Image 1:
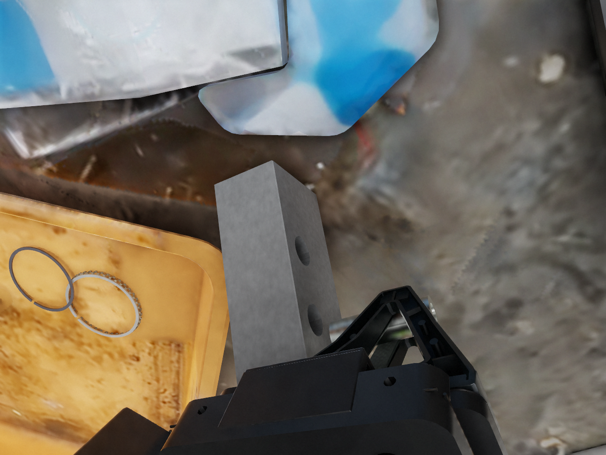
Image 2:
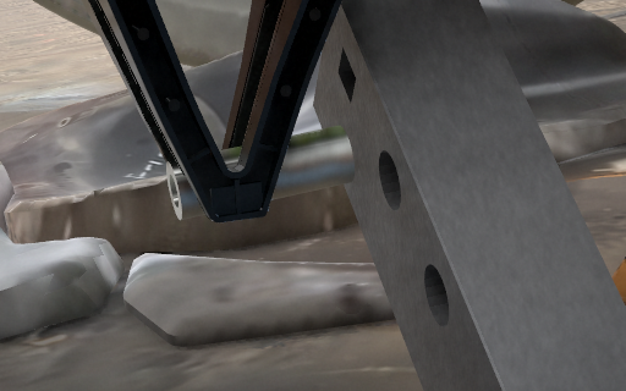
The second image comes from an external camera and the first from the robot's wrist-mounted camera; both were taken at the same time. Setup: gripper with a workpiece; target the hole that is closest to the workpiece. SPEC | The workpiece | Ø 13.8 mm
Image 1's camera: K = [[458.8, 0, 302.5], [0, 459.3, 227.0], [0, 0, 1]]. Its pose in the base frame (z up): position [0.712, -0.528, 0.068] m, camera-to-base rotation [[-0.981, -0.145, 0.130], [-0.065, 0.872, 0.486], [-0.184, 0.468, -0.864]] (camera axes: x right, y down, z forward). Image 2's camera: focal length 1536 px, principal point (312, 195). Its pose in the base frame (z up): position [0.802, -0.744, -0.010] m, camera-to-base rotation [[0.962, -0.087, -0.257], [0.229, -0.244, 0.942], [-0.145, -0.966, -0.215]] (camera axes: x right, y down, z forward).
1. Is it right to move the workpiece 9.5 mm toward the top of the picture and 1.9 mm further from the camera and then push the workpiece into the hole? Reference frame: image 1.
Yes. It's already straight, so go ahead.
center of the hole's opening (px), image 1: (315, 319)
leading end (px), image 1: (336, 337)
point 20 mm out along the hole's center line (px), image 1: (357, 308)
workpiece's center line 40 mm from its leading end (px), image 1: (428, 313)
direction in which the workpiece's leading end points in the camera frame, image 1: [-0.88, 0.32, 0.34]
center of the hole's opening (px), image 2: (389, 180)
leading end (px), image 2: (344, 153)
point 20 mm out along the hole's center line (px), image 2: (309, 197)
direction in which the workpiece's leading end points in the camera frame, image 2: [0.95, -0.21, 0.24]
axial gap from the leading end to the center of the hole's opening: 8.1 mm
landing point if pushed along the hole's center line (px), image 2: (376, 147)
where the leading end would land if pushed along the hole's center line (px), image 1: (319, 342)
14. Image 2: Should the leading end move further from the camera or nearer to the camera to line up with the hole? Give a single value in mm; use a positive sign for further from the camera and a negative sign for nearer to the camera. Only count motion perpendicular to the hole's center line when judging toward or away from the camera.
-4.9
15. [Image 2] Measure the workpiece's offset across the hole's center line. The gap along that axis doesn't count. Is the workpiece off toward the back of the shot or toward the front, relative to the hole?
Toward the back
